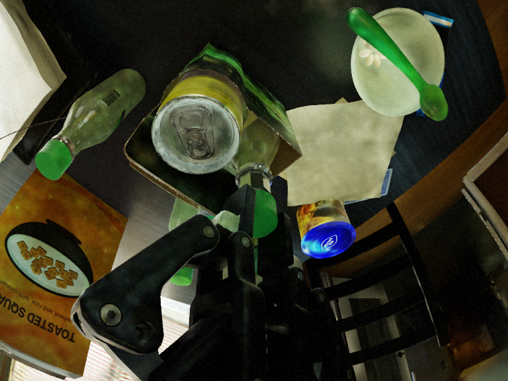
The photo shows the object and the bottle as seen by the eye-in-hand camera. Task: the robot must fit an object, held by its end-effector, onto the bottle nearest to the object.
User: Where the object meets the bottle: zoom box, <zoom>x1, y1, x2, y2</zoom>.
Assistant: <zoom>200, 140, 300, 240</zoom>
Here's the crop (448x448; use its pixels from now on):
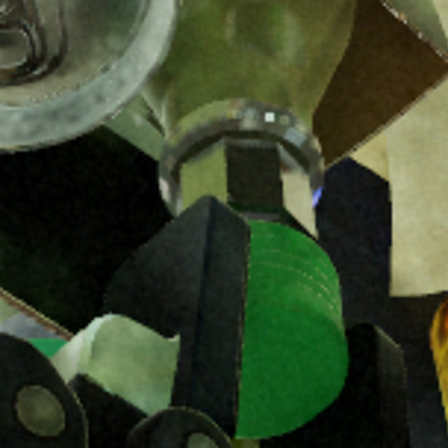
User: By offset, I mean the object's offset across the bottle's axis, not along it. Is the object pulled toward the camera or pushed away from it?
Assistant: pushed
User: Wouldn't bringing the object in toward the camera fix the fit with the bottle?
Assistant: Yes
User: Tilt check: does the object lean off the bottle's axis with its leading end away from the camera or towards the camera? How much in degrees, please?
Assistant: away, 8°
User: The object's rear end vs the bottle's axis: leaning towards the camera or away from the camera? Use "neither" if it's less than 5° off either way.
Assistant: towards
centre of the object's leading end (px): (247, 288)
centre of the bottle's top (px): (246, 255)
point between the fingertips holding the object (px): (262, 307)
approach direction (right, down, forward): [-0.04, -0.67, 0.74]
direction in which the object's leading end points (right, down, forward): [-0.04, -0.56, 0.83]
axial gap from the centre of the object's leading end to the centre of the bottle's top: 3 mm
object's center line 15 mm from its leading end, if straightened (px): (252, 369)
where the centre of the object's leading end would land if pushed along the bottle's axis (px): (246, 274)
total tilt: 8°
